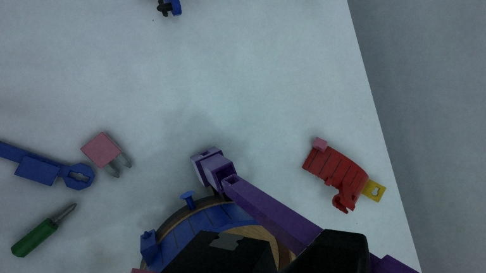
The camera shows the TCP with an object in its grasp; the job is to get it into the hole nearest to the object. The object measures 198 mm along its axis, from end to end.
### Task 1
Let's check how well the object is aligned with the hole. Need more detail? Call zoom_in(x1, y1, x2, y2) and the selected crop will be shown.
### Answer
zoom_in(180, 120, 280, 220)
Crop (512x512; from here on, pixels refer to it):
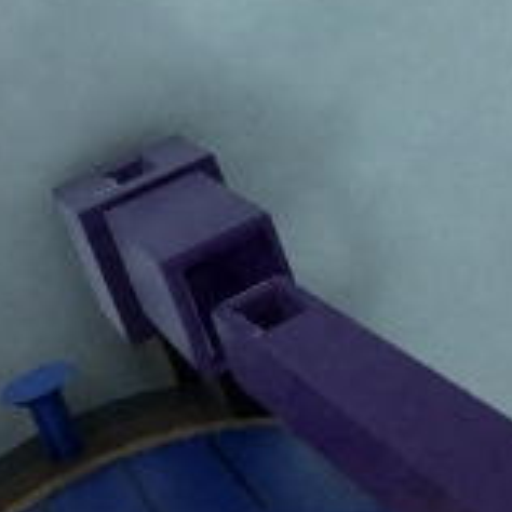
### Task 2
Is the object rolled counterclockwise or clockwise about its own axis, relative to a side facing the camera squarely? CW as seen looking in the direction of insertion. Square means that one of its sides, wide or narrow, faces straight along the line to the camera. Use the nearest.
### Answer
Clockwise
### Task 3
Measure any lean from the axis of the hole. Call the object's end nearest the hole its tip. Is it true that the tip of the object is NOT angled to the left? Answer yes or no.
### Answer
no
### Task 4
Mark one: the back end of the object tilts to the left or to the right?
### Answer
right
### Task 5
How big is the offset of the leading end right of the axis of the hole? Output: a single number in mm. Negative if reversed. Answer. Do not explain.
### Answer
-1.5
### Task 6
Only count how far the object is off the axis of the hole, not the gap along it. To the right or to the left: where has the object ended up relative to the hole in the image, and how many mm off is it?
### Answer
To the left, 1.5 mm
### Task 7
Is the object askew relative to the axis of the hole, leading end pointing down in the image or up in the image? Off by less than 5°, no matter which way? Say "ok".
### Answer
ok
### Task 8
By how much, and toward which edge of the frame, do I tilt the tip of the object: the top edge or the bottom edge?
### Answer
2° toward the bottom edge
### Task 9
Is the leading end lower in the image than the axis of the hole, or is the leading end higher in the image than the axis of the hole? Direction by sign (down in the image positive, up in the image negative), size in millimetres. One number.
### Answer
1.8
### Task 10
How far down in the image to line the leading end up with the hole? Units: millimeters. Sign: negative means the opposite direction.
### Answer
-1.8
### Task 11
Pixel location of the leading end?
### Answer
(247, 319)
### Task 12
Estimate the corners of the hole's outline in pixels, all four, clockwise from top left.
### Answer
(175, 268), (263, 227), (298, 322), (212, 363)
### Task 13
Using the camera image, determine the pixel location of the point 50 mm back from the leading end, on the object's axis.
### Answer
(366, 407)
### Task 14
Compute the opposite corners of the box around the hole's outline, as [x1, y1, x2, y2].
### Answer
[175, 227, 298, 363]
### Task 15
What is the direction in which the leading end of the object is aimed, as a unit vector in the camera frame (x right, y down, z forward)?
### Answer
[-0.44, -0.13, 0.89]
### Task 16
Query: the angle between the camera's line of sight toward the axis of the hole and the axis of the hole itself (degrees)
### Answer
23°
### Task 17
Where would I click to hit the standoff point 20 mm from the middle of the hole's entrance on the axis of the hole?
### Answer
(269, 321)
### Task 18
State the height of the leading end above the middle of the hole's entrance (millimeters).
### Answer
10.9 mm
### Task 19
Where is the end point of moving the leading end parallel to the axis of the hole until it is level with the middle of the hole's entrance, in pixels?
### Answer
(231, 305)
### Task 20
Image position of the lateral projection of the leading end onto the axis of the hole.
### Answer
(254, 309)
